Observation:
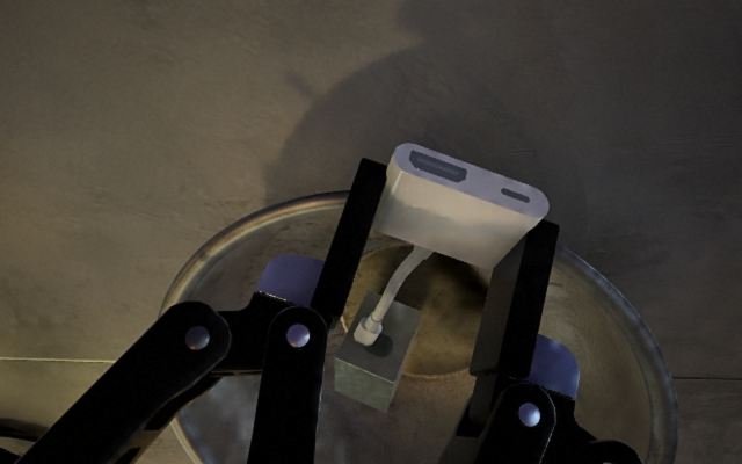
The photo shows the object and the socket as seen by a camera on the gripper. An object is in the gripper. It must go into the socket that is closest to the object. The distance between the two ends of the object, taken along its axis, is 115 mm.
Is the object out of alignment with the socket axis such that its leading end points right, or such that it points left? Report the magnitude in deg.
left, 11°
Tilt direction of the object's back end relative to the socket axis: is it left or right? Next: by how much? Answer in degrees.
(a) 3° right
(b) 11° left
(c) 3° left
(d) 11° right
d
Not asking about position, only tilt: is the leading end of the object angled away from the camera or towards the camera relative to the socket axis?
away
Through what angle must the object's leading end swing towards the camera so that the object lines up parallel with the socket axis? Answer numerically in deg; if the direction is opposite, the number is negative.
+3
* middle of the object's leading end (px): (360, 342)
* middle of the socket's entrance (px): (377, 343)
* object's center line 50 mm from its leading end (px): (393, 294)
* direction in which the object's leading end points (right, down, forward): [-0.23, 0.49, 0.84]
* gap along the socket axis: 2 mm
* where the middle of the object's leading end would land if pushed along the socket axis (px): (360, 344)
